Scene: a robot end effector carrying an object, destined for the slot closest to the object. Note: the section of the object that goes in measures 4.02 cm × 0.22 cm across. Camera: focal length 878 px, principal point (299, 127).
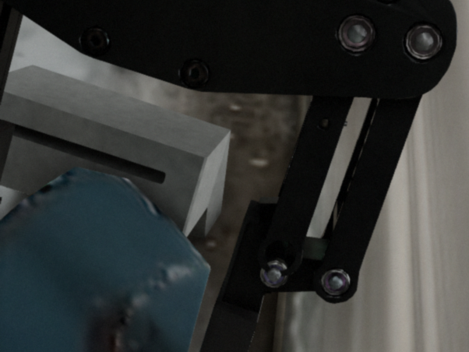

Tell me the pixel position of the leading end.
(158, 211)
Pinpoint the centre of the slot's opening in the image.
(83, 152)
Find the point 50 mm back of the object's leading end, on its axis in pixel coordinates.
(90, 291)
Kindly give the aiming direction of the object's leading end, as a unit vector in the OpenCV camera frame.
[0.10, -0.21, 0.97]
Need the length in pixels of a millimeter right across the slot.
4.0
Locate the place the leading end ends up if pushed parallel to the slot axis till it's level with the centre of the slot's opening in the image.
(159, 209)
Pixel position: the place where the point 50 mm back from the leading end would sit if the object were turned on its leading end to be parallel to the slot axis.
(92, 287)
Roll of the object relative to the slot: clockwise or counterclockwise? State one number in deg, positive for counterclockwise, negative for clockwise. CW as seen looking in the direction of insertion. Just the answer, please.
-29
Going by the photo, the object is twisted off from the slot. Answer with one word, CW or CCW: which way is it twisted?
CW
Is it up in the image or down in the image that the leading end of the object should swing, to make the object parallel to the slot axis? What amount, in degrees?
down, 1°
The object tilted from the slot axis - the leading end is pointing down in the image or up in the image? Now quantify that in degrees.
up, 1°
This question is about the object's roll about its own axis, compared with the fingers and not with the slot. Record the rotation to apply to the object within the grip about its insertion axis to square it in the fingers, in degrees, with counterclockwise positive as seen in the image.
+29°
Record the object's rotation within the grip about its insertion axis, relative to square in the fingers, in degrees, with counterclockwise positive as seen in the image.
-29°
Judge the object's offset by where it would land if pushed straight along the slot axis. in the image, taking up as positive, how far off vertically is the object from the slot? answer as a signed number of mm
-13.8 mm
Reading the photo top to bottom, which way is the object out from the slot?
Toward the bottom
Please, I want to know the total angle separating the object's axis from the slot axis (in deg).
1°
